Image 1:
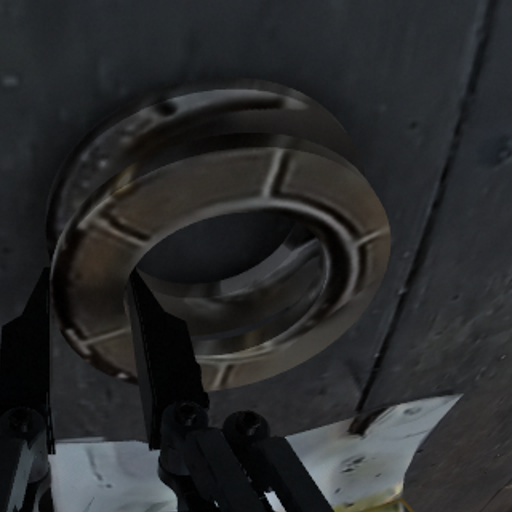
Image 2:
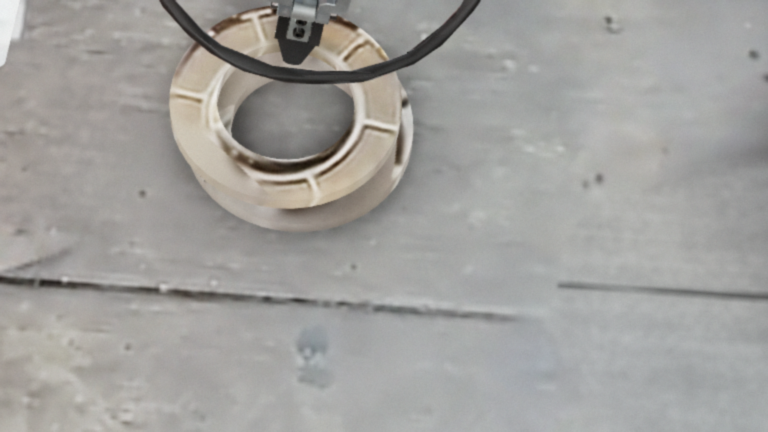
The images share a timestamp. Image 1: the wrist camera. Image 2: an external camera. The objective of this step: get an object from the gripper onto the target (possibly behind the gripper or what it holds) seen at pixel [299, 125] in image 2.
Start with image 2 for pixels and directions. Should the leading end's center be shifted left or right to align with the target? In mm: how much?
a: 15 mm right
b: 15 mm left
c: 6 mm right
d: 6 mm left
c
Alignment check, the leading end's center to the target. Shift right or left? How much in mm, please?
right, 6 mm
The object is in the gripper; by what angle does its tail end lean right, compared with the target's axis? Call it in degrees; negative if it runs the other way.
1
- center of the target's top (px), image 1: (212, 232)
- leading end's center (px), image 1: (223, 276)
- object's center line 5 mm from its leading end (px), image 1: (226, 287)
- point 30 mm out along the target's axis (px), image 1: (234, 302)
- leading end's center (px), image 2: (285, 109)
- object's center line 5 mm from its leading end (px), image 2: (286, 103)
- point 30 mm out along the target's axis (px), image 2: (298, 88)
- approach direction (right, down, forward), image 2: [-0.02, 0.51, 0.86]
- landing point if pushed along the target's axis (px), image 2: (286, 125)
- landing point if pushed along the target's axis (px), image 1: (214, 245)
